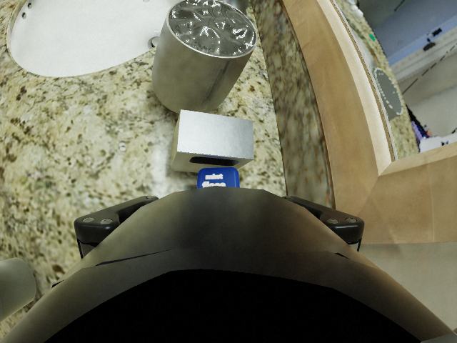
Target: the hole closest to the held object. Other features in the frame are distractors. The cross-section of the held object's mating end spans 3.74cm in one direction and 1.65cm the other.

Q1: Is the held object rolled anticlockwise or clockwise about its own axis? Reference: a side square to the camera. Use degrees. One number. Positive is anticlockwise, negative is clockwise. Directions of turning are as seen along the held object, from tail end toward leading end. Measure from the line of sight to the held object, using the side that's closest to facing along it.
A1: 6

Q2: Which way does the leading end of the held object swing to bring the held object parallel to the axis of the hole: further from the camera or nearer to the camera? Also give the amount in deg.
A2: 14° nearer

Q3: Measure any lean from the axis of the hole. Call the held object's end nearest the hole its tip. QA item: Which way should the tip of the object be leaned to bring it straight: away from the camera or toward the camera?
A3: The tip should be leaned 14° toward the camera.

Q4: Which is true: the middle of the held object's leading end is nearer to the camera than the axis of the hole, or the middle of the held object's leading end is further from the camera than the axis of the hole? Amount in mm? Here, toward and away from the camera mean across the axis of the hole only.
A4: Hard to tell from this view: probably between 1.0 mm nearer and 13.0 mm further. A closer look or another angle would help.

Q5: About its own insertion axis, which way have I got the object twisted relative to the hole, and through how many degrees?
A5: Counterclockwise, through 23 degrees.

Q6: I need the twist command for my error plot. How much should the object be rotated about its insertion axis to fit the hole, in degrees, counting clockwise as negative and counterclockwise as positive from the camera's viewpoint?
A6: -23°

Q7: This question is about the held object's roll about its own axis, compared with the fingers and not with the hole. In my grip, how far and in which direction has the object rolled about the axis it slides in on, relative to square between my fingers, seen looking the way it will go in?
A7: 7° counterclockwise

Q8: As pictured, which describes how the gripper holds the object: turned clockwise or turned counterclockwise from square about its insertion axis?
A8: It's held turned counterclockwise from square.

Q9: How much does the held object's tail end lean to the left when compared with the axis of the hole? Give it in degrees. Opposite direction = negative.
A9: 0
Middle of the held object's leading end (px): (218, 169)
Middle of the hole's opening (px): (214, 161)
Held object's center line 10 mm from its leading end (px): (218, 179)
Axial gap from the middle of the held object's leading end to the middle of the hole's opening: 5.7 mm
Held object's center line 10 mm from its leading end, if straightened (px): (218, 180)
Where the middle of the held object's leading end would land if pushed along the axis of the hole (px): (218, 163)
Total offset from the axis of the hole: 7.8 mm
